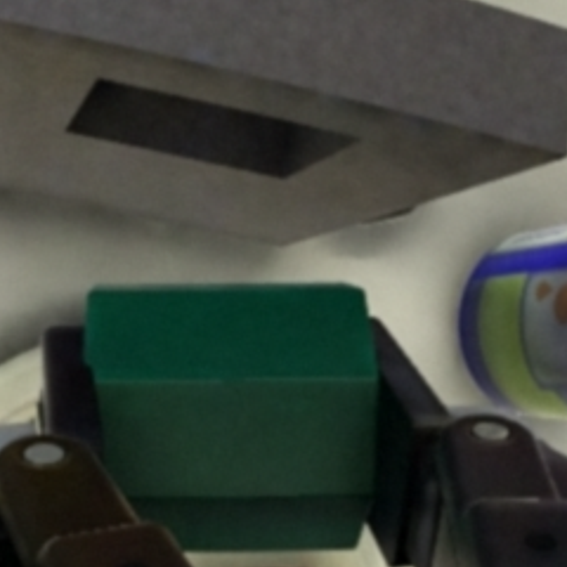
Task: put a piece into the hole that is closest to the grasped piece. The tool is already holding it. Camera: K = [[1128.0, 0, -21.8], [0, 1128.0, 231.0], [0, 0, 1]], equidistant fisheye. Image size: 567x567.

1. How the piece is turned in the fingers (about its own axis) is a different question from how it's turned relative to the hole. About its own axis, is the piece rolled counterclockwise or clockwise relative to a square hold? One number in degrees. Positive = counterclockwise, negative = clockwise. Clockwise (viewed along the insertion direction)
+7

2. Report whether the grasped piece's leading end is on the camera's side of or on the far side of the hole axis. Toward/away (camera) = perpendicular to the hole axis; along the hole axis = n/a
camera's side

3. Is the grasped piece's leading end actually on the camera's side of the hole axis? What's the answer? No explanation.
yes

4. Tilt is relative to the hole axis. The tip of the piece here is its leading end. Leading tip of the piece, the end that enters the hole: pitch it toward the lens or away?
Away

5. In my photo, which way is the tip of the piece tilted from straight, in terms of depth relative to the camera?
Toward the camera

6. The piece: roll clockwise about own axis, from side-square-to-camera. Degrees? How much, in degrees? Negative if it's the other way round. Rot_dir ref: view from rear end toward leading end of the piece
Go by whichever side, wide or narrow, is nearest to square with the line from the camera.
+4

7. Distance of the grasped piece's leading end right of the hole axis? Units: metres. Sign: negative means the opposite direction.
+0.0072

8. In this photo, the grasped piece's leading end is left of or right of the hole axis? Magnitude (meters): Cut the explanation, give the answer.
right, 0.0072 m

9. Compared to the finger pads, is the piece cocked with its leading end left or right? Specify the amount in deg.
right, 1°

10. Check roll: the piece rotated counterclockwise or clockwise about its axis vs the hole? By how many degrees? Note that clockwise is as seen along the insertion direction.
counterclockwise, 11°
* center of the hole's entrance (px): (202, 134)
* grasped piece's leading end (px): (223, 286)
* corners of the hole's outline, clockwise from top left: (97, 77), (365, 138), (283, 179), (63, 131)
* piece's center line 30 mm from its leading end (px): (221, 485)
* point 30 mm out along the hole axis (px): (170, 319)
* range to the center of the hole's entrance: 18.2 cm
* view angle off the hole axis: 76°
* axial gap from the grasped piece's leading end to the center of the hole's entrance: 0.0246 m
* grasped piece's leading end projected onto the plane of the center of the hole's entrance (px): (250, 126)
